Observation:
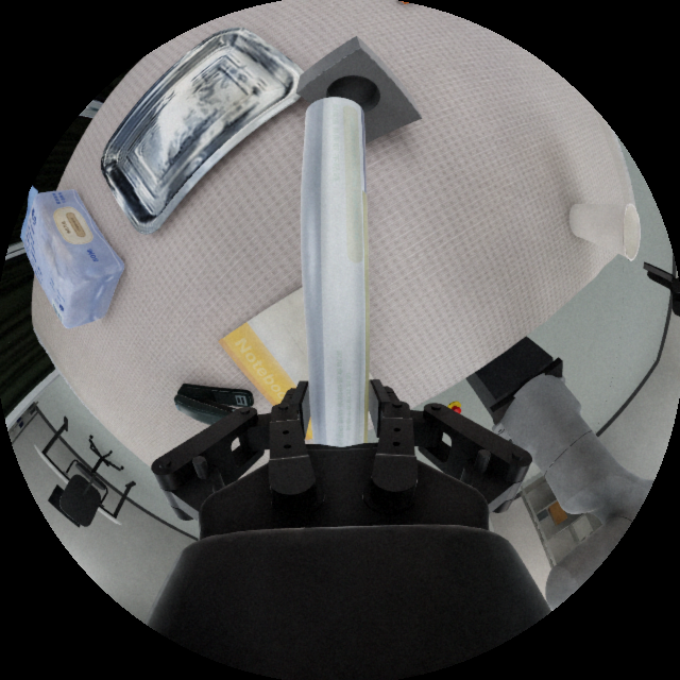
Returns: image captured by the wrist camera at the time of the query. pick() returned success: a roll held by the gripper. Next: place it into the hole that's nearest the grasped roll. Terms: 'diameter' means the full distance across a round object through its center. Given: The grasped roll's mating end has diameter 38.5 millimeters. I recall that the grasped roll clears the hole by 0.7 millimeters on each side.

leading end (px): (334, 113)
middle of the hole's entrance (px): (353, 96)
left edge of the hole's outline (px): (326, 97)
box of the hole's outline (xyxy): [326, 75, 380, 114]
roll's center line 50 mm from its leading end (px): (335, 169)
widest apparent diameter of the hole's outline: 54 px
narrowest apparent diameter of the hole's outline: 39 px
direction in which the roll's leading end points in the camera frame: [-0.02, -0.98, -0.19]
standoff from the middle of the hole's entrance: 28.0 mm
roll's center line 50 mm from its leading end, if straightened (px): (335, 157)
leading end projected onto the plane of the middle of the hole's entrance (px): (334, 96)
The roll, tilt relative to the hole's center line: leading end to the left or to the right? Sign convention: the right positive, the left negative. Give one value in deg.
0.8
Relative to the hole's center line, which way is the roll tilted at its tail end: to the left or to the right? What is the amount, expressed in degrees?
left, 0.8 degrees
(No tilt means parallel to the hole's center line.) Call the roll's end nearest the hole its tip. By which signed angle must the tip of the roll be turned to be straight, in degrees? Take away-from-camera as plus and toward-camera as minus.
+13.7°
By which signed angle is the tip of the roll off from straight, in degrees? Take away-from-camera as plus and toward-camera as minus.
-13.7°
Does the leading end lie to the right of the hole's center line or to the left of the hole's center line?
left
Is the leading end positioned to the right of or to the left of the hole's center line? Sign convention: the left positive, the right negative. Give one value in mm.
13.9
